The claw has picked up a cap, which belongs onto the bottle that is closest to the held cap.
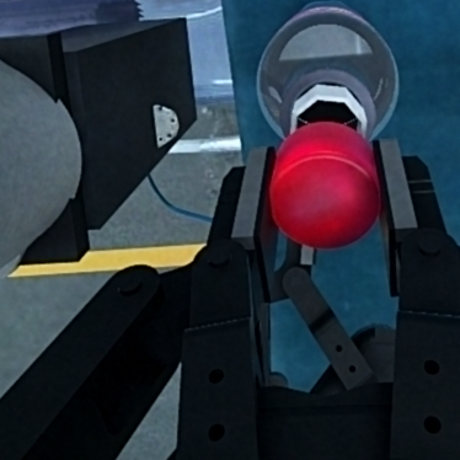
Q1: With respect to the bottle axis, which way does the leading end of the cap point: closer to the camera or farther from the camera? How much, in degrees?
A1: 8° closer
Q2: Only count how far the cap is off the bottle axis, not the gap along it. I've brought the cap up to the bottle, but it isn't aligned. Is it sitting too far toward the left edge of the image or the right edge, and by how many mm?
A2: The left edge, 0.6 mm
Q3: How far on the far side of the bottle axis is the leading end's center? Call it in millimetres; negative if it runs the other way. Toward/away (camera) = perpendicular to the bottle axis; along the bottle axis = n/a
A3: +8.9
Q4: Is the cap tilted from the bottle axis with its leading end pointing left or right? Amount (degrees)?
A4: 1° right
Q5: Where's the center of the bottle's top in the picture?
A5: (327, 132)
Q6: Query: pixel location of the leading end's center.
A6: (325, 168)
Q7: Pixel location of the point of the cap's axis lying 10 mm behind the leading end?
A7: (325, 185)
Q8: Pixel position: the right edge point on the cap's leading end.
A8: (376, 169)
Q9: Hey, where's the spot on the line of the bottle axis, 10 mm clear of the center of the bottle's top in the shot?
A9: (327, 142)
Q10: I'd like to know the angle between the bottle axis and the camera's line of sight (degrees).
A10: 16
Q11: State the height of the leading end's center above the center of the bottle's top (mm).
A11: 6.9
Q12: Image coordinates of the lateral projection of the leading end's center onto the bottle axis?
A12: (327, 139)
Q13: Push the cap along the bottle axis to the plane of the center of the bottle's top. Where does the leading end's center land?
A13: (325, 161)
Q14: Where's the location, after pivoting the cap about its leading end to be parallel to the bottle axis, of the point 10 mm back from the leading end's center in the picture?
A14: (325, 181)
